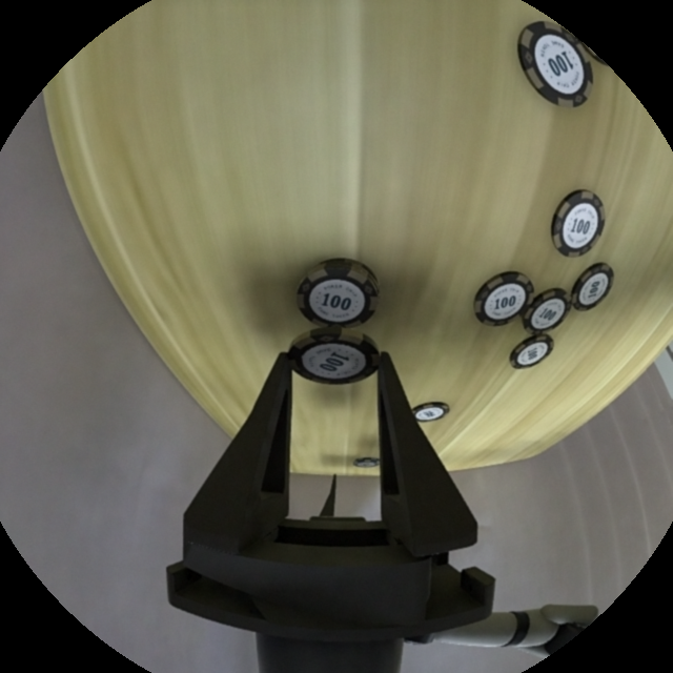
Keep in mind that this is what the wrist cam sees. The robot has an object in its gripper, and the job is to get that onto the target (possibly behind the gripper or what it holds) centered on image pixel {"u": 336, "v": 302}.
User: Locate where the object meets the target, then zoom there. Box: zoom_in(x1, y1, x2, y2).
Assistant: zoom_in(260, 240, 440, 420)
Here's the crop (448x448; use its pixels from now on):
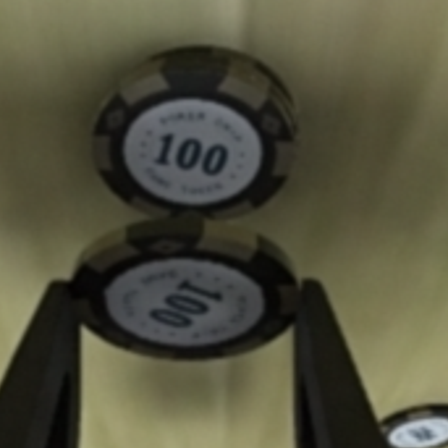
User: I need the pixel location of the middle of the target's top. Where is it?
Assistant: [192, 155]
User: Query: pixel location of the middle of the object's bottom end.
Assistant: [185, 291]
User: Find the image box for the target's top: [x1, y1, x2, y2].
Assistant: [92, 70, 294, 225]
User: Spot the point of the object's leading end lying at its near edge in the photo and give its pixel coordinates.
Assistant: [190, 216]
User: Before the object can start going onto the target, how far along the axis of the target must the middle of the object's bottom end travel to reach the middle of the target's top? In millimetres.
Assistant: 29 mm
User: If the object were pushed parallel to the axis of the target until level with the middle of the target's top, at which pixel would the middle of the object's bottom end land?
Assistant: [192, 178]
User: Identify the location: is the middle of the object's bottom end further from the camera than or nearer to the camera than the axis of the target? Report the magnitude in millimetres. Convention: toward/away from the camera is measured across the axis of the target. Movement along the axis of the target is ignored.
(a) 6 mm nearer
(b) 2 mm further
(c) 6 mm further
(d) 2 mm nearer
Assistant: c
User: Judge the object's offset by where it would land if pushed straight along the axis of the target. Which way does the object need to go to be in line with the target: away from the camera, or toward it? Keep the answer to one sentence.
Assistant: It needs to go toward the camera.
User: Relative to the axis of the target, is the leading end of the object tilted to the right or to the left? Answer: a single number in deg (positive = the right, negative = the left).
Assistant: -1
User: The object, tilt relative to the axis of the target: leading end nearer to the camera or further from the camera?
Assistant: Nearer
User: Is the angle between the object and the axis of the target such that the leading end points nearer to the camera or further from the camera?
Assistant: Nearer
